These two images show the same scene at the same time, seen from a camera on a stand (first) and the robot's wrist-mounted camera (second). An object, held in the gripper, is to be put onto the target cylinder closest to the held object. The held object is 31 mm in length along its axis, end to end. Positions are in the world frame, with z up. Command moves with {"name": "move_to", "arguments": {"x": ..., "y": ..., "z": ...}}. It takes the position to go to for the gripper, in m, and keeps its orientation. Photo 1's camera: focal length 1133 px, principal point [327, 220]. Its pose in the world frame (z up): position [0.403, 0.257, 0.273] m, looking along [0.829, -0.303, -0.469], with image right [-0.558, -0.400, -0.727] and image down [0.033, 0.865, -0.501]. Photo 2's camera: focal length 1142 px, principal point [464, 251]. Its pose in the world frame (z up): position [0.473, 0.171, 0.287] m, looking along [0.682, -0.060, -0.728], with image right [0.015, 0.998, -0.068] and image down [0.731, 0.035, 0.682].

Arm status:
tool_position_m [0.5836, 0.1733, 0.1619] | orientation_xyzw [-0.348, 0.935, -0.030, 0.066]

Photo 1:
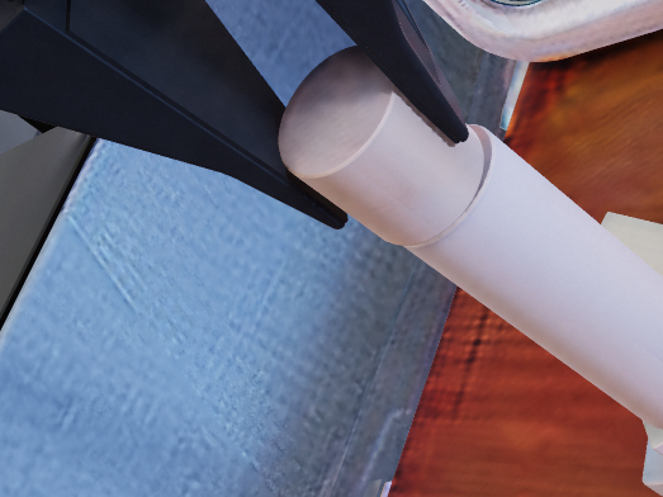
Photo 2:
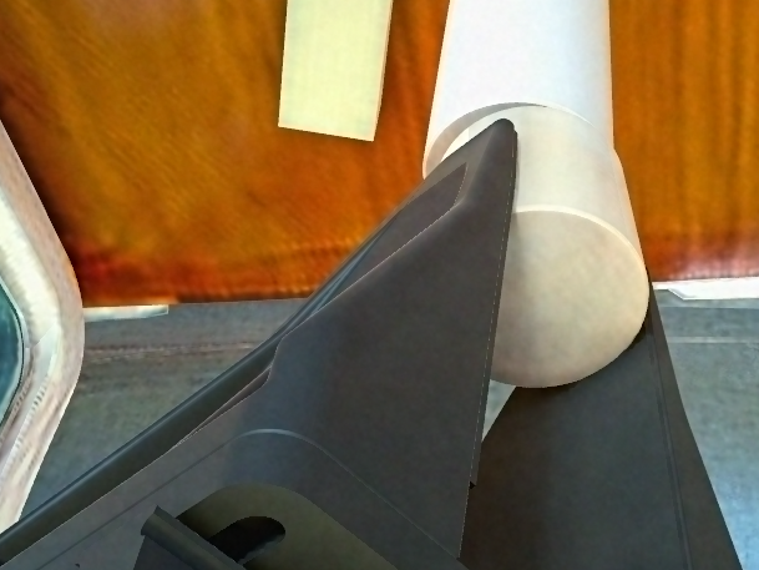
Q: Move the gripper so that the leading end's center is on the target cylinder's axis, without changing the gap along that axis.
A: {"name": "move_to", "arguments": {"x": 0.5838, "y": 0.1715, "z": 0.1619}}
